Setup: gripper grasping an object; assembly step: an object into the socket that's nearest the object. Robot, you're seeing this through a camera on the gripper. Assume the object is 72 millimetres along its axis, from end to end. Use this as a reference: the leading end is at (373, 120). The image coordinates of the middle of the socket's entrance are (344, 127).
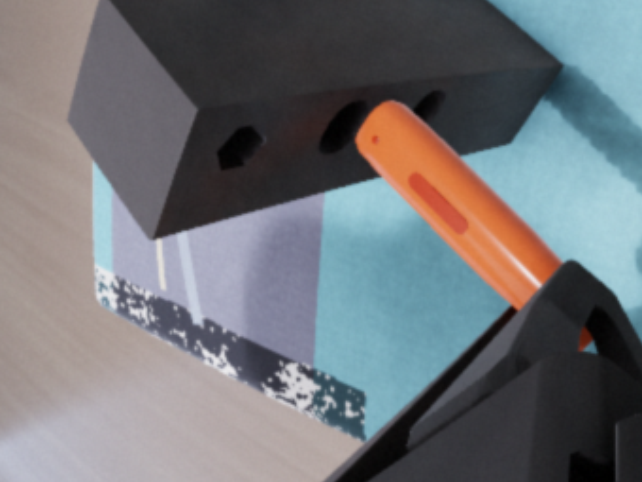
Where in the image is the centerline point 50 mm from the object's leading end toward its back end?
(523, 269)
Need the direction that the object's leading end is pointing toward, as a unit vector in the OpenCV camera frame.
[-0.70, -0.69, 0.18]
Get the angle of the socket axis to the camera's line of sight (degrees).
61.8 deg
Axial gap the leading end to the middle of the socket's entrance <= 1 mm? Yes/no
no
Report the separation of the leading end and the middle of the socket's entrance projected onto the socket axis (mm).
6 mm
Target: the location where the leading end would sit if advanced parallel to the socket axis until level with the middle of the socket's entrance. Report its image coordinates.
(358, 104)
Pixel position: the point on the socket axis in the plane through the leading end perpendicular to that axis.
(359, 143)
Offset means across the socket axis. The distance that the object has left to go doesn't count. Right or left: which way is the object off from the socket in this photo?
It's off to the right.
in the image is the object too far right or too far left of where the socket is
too far right
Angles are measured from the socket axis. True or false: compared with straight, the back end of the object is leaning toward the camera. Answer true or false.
false
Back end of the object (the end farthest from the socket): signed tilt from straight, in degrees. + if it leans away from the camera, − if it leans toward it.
4.2°
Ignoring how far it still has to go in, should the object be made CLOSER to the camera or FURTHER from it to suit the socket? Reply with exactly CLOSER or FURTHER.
FURTHER
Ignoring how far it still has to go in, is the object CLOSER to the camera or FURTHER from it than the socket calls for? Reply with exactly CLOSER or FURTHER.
CLOSER
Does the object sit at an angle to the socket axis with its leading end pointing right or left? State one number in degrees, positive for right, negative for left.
-0.3
